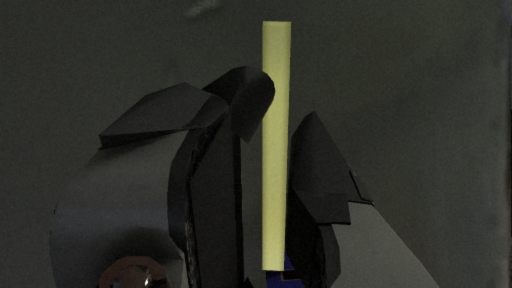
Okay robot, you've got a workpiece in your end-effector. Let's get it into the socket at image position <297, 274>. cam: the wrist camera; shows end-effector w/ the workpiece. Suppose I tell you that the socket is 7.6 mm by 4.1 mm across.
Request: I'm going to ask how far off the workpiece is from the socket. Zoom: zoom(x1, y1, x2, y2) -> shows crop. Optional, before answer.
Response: zoom(150, 98, 340, 288)
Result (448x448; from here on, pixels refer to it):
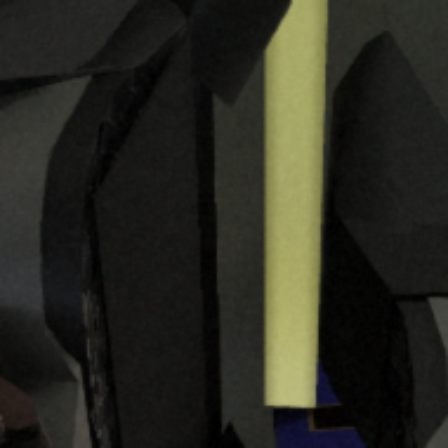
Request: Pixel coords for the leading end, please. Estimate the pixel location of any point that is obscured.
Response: (290, 399)
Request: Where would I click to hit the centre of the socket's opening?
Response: (348, 416)
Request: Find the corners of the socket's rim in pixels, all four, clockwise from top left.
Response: (312, 407), (382, 403), (386, 424), (314, 429)
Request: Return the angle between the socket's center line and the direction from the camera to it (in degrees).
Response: 56°
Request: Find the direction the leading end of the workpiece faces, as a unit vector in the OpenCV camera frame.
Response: [0.01, 0.82, 0.57]
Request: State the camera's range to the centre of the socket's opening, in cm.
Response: 15.5 cm
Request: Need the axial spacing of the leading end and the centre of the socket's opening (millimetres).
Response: 1.1 mm
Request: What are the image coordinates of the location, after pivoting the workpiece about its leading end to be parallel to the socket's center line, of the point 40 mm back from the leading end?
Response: (273, 51)
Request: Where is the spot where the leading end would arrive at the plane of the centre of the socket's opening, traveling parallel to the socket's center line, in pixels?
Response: (291, 408)
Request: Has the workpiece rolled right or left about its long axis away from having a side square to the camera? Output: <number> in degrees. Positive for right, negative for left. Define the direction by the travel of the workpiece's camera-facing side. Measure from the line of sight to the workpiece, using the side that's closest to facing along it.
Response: -1
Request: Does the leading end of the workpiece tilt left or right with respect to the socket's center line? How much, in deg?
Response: left, 3°
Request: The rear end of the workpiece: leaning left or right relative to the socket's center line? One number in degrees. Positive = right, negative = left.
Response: 3
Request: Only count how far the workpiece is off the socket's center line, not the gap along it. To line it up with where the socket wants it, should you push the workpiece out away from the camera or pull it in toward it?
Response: Pull in
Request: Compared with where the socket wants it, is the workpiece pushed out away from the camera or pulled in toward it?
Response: Pushed out
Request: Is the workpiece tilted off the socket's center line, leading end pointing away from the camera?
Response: yes
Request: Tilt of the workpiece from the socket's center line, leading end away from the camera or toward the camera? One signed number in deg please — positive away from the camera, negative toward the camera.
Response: 13
